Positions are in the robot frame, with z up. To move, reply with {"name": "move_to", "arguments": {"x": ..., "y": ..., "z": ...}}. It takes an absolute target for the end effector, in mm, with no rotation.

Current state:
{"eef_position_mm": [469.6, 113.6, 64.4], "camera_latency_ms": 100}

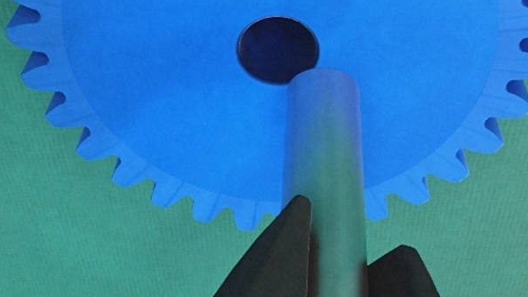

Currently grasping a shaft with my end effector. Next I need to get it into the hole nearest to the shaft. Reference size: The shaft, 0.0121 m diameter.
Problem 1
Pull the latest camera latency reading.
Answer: 100 ms
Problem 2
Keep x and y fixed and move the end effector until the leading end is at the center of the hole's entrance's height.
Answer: {"name": "move_to", "arguments": {"x": 469.6, "y": 113.6, "z": 52.9}}
